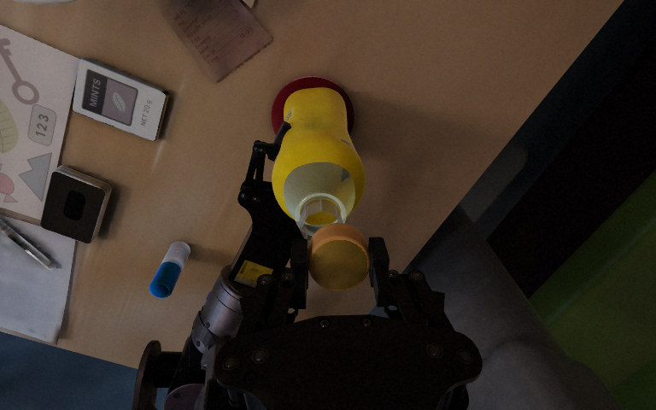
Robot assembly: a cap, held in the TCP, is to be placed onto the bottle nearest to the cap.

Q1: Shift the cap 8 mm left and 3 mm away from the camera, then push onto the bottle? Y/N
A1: No. Tilt the cap's back end 11° away from the camera, pivoting on its leading end. Then make that move, and slide it straight on.
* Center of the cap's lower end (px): x=337, y=250
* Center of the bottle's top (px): x=321, y=228
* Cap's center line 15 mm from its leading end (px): x=339, y=264
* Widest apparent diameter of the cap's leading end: 60 px
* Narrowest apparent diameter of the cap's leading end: 54 px
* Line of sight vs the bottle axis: 34°
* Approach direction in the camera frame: [-0.05, -0.50, 0.86]
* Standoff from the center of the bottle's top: 26 mm
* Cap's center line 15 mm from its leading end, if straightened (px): x=339, y=268
